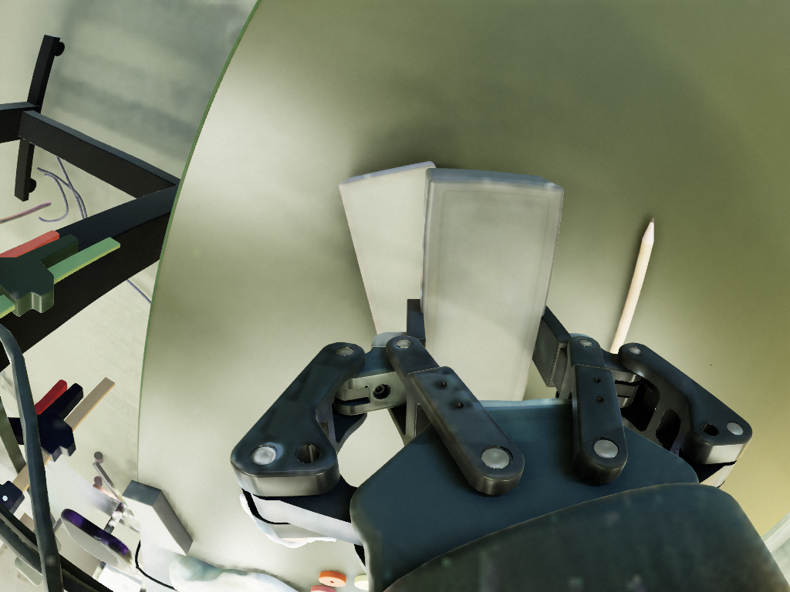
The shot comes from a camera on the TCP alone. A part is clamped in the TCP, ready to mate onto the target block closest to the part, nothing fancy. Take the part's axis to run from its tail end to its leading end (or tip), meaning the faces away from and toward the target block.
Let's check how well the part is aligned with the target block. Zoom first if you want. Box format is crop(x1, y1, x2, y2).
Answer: crop(200, 90, 580, 470)
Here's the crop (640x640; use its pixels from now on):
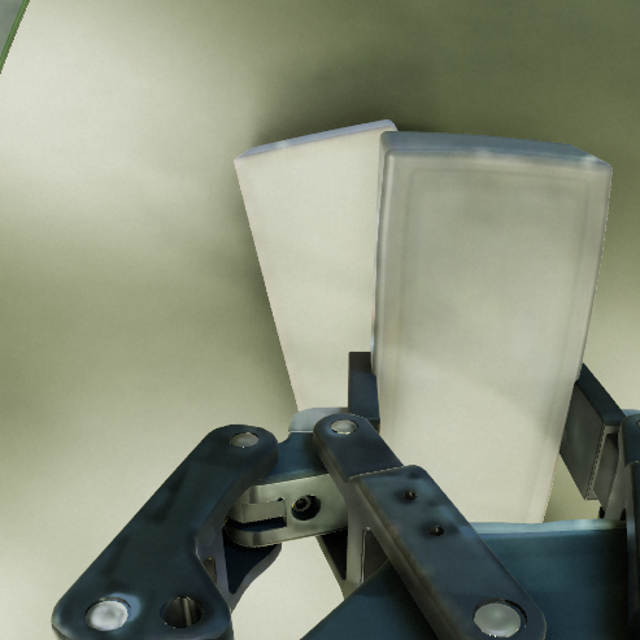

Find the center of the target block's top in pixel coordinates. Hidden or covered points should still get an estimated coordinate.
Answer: (355, 335)

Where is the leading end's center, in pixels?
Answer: (457, 359)

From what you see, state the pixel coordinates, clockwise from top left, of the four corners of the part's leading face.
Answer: (379, 128), (572, 143), (506, 526), (360, 525)

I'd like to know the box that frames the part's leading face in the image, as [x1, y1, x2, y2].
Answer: [360, 128, 572, 526]

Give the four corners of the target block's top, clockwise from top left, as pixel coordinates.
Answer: (232, 160), (397, 126), (453, 478), (320, 498)

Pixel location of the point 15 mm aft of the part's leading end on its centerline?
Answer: (465, 386)

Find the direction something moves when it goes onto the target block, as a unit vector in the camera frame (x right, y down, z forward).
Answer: [0.04, -0.41, 0.91]

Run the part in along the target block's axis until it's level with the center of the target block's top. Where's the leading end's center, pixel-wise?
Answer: (446, 326)

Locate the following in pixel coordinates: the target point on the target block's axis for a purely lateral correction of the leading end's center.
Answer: (354, 369)

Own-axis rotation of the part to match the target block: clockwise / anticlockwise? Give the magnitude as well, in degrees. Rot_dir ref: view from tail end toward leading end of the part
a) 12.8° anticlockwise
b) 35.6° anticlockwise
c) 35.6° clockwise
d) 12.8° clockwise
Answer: a

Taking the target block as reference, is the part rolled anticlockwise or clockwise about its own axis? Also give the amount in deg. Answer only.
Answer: Clockwise, 12.8°

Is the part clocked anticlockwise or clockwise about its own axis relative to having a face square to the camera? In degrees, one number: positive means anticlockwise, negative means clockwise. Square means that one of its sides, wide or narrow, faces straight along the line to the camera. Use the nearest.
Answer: -20.9

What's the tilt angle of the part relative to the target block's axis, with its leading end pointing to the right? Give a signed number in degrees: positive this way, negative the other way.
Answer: 0.4

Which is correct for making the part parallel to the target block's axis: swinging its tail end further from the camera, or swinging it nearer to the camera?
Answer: Nearer

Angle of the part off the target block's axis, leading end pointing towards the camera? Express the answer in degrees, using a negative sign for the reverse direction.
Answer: 1.9
